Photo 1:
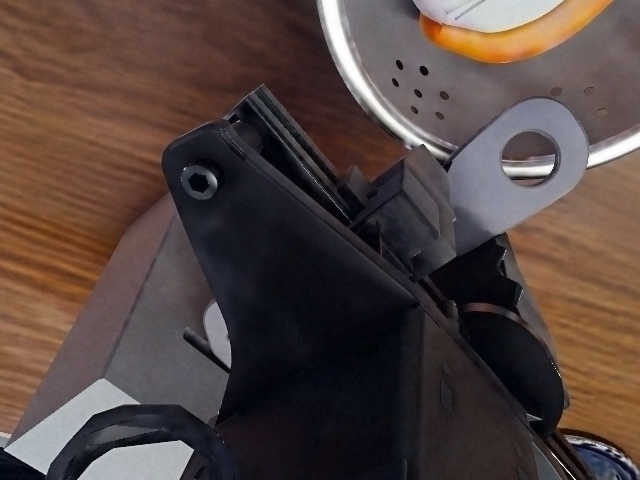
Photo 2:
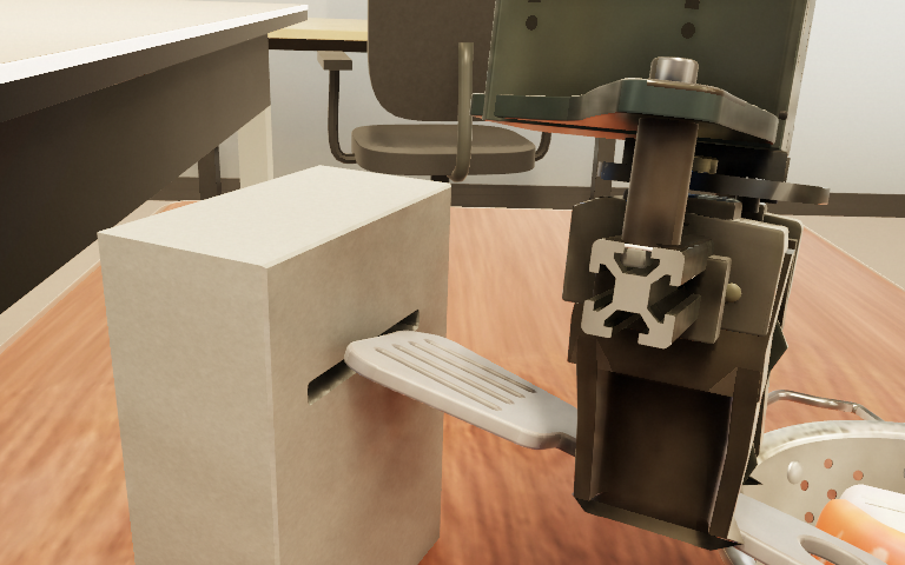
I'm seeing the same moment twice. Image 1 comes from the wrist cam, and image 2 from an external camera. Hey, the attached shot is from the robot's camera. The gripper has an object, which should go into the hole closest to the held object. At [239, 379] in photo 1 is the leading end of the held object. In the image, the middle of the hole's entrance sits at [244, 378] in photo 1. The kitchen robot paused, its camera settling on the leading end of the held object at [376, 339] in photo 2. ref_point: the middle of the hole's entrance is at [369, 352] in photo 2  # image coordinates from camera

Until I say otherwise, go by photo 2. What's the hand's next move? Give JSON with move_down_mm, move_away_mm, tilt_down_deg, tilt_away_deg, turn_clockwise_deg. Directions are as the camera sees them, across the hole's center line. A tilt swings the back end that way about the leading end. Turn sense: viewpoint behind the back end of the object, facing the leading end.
{"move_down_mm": 2.8, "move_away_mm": -0.7, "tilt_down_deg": -12, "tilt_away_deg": -4, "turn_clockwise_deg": -17}
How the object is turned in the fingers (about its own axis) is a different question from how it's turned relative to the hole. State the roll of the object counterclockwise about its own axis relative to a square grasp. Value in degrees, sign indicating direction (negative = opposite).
-5
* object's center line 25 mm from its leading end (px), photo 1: [316, 320]
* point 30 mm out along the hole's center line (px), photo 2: [515, 387]
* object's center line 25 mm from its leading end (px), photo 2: [490, 395]
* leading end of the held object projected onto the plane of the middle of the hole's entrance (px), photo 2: [374, 338]
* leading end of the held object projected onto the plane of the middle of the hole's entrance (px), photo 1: [237, 380]
